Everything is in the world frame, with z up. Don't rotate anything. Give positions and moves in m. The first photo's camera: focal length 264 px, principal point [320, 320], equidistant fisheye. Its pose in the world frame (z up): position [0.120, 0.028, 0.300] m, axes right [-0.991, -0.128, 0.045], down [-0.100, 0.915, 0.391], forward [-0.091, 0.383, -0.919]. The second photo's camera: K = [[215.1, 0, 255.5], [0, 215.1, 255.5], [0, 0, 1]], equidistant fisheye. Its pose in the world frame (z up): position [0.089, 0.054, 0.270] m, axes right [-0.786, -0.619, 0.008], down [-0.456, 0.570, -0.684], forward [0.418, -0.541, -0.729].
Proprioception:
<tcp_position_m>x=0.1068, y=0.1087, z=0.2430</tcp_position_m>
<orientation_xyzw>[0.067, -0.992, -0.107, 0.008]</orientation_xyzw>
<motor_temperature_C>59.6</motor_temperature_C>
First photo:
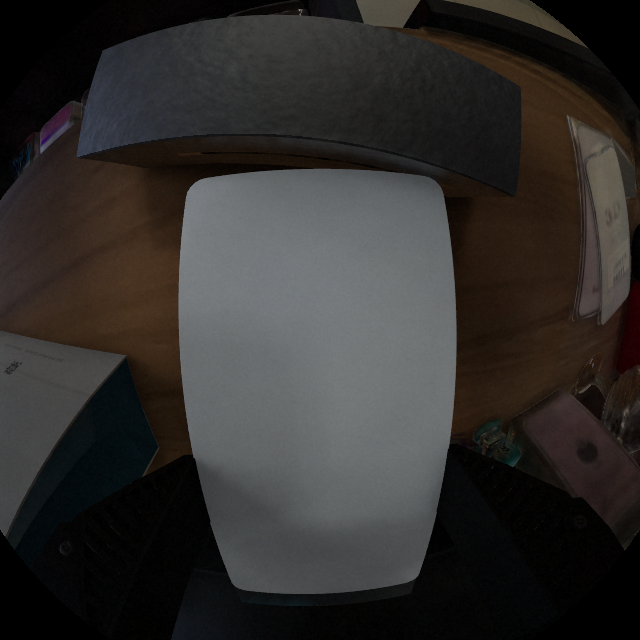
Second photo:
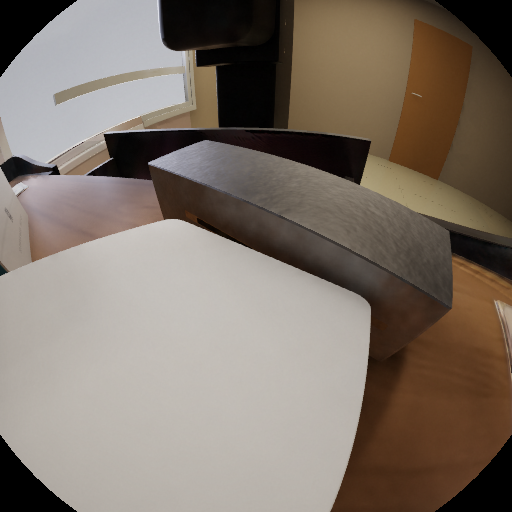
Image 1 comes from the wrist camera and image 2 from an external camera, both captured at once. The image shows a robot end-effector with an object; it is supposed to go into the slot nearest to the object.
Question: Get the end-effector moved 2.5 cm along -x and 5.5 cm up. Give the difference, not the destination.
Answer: x=-0.0250, y=0.0000, z=0.0550
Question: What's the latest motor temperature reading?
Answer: 59.6 C
